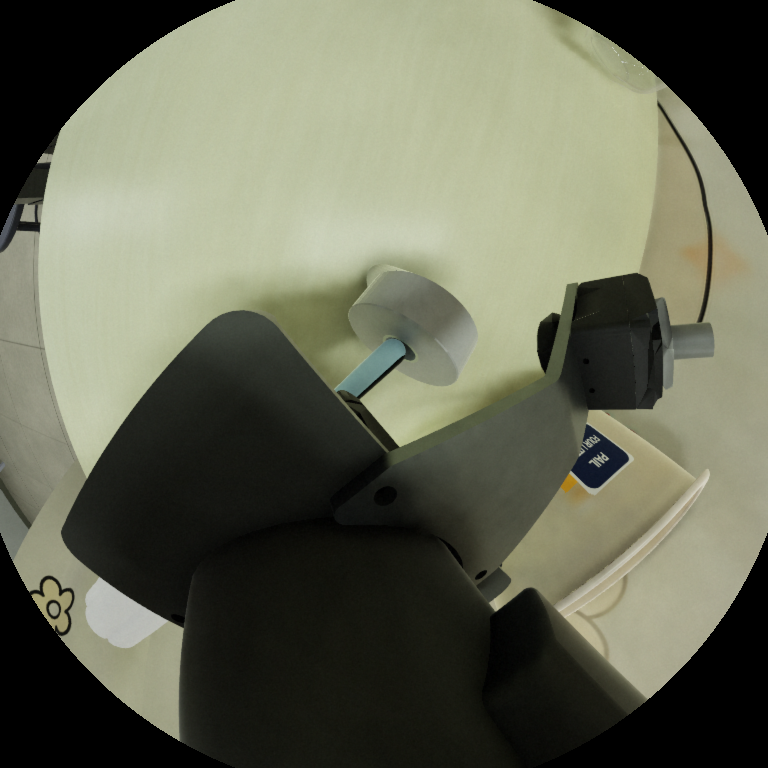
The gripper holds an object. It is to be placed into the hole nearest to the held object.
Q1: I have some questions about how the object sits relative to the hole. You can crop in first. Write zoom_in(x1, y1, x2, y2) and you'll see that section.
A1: zoom_in(280, 270, 430, 420)
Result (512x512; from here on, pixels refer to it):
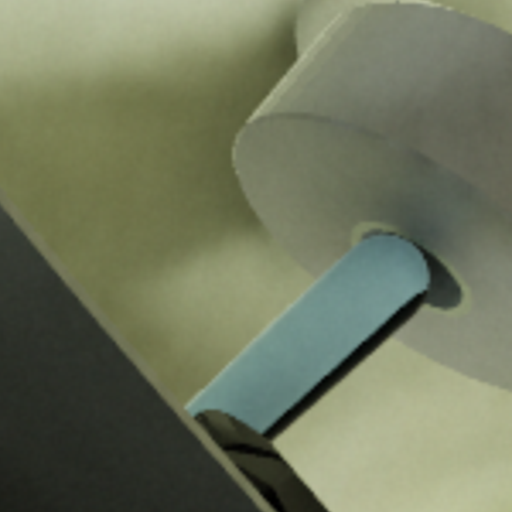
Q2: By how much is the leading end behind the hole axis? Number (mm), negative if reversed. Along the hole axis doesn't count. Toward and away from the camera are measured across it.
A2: -10
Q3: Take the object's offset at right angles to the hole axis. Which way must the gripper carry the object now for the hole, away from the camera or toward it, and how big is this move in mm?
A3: Away from the camera, 10 mm.
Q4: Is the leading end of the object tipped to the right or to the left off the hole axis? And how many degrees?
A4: right, 13.1°
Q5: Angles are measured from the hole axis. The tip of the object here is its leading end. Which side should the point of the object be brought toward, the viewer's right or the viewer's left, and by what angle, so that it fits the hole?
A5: The viewer's left, 13.1°
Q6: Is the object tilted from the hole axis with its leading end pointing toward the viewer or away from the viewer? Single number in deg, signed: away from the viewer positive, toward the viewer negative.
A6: 1.7
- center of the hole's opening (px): (410, 270)
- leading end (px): (414, 252)
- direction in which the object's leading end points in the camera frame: [0.71, -0.65, 0.27]
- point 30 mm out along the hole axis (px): (303, 427)
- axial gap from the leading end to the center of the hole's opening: 1 mm
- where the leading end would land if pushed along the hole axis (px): (418, 246)
